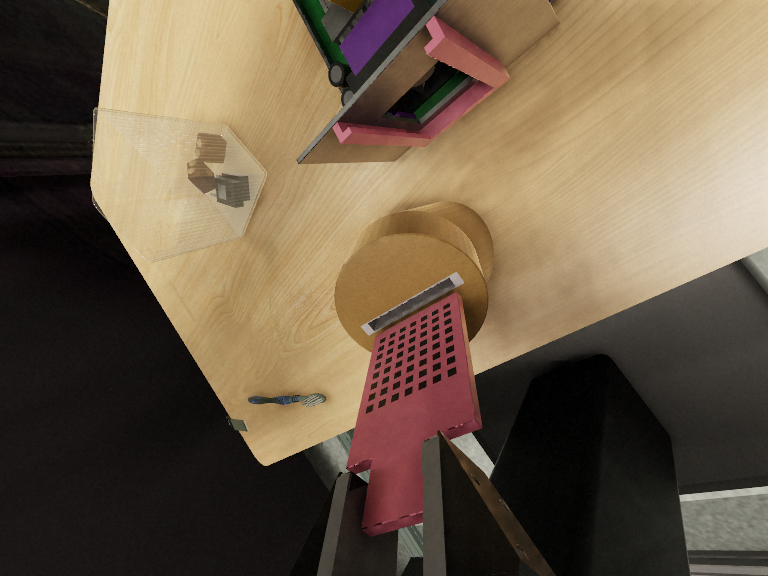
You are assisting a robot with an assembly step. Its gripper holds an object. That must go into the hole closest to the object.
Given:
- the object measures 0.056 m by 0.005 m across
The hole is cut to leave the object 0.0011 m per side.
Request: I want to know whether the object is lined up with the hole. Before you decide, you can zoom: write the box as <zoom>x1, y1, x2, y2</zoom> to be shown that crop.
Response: <zoom>260, 186, 650, 576</zoom>
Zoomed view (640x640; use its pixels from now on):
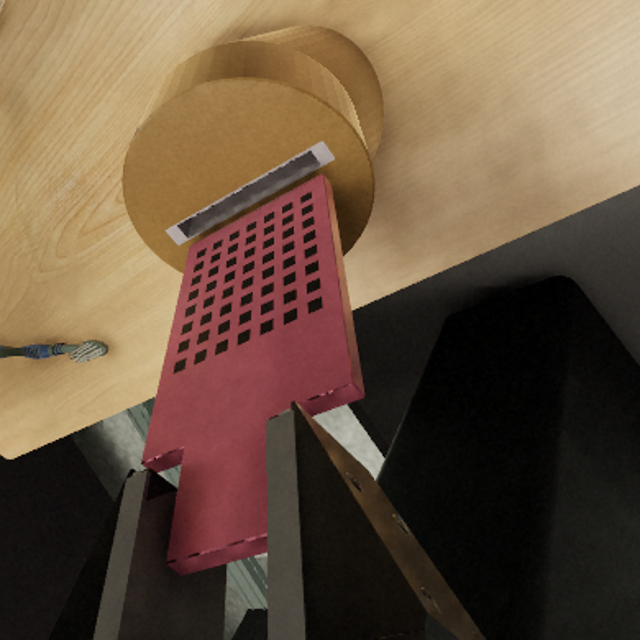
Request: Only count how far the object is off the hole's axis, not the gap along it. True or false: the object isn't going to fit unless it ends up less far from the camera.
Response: True
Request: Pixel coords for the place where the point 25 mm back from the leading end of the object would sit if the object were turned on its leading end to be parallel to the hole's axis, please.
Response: [255, 259]
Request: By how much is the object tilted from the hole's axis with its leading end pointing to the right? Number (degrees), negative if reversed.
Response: 1
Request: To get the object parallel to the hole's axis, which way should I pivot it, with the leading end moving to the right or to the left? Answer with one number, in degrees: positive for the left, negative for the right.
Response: 1
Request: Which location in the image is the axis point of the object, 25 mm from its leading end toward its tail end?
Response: [254, 258]
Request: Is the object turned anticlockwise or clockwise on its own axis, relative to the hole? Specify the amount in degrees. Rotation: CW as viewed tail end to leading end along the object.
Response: 0°
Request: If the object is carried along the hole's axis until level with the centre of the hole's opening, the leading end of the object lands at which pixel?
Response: [257, 202]
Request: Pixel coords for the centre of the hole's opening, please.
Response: [245, 196]
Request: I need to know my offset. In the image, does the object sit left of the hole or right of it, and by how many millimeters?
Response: Right of it, 4.4 mm
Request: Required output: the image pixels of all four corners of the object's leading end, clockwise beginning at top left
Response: [191, 243], [321, 171], [328, 181], [198, 250]
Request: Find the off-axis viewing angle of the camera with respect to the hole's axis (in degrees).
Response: 33
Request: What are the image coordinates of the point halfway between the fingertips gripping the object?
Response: [245, 482]
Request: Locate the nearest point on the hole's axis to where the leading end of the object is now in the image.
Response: [244, 207]
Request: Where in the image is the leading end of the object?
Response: [256, 213]
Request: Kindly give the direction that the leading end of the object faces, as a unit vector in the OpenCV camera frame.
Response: [0.11, -0.48, 0.87]
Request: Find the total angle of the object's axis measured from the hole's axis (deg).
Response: 1
